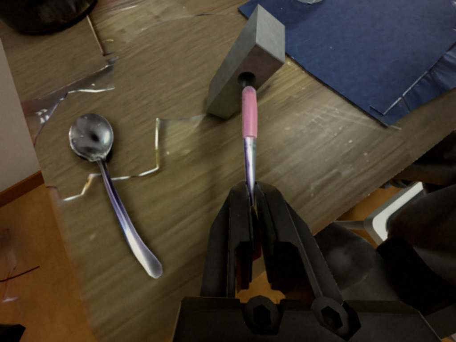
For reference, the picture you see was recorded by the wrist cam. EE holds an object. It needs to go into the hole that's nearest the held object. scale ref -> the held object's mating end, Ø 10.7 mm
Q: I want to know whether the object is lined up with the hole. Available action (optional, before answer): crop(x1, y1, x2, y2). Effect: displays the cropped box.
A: crop(200, 40, 300, 140)
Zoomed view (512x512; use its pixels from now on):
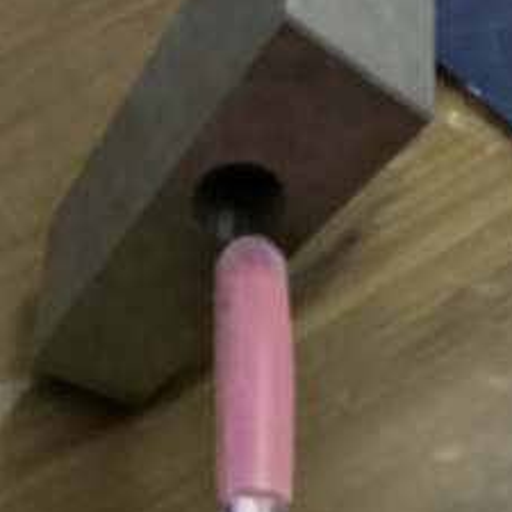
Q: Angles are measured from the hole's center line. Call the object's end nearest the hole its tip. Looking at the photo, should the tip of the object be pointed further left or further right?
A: It should be pointed further right.
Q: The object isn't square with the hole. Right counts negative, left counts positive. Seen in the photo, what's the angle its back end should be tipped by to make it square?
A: 4°
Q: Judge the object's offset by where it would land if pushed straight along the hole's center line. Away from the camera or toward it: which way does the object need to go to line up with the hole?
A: toward
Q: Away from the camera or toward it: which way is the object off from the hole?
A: away
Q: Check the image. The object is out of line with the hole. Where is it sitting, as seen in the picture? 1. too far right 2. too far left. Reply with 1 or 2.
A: 1
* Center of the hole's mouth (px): [238, 203]
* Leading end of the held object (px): [249, 248]
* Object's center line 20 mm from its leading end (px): [251, 361]
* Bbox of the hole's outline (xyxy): [191, 162, 286, 239]
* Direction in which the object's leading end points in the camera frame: [0.03, -0.95, 0.30]
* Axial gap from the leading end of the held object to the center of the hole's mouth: 4 mm
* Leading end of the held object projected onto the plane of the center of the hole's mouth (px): [251, 224]
